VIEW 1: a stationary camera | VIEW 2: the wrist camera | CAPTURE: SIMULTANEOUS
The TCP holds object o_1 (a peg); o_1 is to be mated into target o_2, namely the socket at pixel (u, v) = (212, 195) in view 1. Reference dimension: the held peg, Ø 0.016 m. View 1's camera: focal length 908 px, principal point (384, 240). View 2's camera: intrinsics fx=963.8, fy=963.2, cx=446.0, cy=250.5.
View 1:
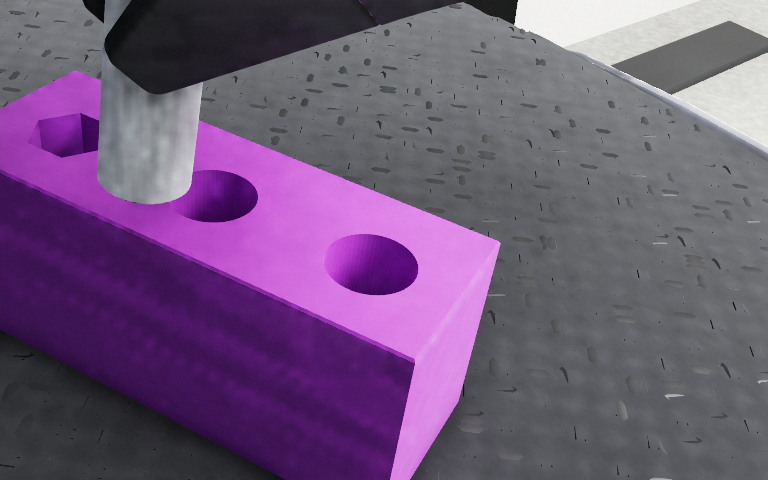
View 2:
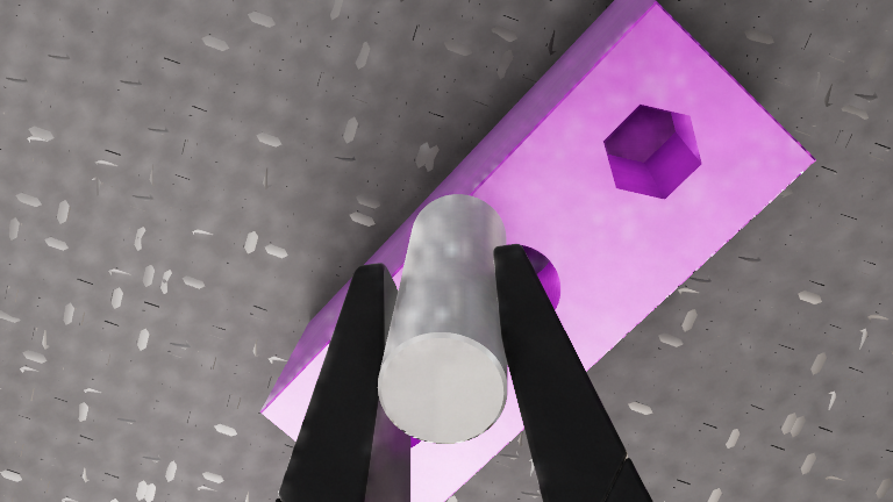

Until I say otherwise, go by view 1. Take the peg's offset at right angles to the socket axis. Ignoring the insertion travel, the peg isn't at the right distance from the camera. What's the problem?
It's too close to the camera.
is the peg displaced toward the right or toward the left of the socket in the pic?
toward the left
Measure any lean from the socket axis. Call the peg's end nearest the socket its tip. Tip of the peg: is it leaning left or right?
Left.
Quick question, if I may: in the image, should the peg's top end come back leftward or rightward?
It should come back 5° leftward.
